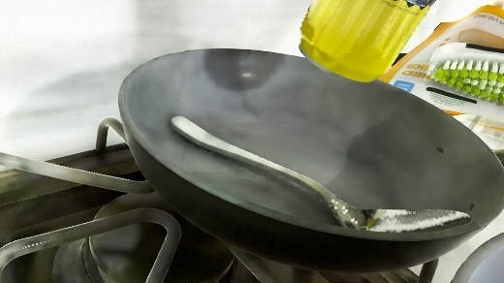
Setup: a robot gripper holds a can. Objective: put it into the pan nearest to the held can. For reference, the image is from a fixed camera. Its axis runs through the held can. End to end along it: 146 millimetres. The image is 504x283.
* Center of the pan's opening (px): (306, 114)
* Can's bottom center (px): (334, 62)
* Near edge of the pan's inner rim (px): (272, 213)
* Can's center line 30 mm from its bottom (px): (362, 14)
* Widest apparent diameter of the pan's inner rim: 386 px
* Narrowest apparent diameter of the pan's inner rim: 157 px
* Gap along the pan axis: 21.7 mm
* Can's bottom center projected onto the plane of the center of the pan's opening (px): (323, 96)
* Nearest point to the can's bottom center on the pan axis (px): (317, 77)
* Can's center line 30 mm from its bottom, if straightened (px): (350, 10)

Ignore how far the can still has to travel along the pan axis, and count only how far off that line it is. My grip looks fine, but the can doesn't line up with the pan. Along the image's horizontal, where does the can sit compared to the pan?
To the right of it.

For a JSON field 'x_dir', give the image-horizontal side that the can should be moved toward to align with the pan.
left

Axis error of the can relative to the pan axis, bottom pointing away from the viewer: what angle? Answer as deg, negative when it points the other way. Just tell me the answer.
1

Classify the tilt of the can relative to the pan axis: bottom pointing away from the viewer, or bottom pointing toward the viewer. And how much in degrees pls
Away, 1°

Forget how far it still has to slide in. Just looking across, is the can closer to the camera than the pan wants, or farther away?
farther away

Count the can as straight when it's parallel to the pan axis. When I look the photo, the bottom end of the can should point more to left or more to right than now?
right

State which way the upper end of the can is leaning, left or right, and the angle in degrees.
Right, 13 degrees
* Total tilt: 13°
